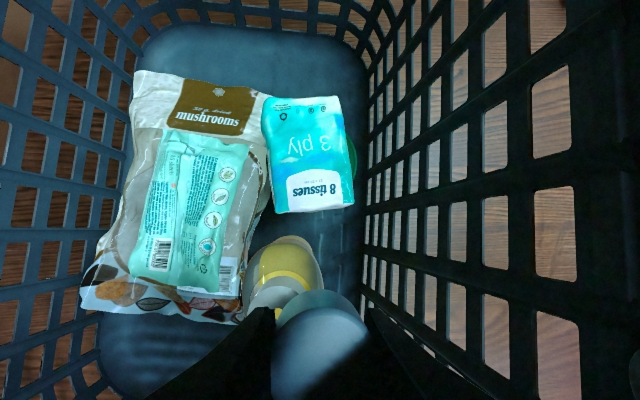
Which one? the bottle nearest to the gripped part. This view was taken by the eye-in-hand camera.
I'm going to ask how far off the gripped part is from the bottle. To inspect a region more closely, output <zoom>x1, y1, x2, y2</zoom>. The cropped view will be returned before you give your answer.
<zoom>220, 200, 420, 400</zoom>
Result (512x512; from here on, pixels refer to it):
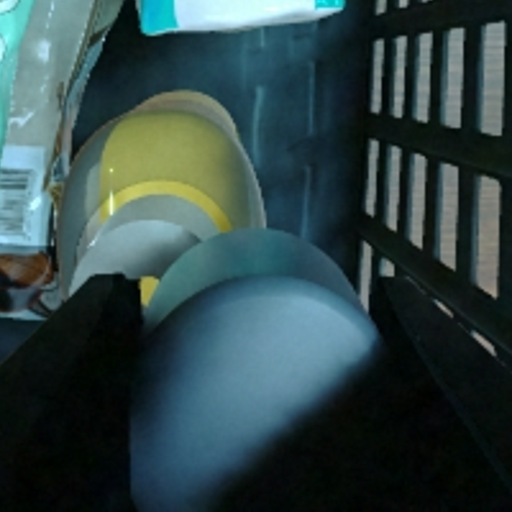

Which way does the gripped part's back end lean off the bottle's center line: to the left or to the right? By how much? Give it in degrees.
left, 1°

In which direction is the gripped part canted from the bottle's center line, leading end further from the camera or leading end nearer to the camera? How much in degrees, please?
further, 1°

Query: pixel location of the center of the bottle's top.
(147, 301)

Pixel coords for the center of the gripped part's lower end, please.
(254, 345)

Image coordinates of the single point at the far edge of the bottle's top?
(142, 385)

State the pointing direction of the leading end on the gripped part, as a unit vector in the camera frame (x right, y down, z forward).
[-0.05, 0.12, 0.99]

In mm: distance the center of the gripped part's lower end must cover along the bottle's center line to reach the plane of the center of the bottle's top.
19 mm

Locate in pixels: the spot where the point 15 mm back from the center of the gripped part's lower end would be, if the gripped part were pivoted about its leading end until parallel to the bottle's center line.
(261, 391)

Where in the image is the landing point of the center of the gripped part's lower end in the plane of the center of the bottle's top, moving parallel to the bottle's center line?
(247, 303)
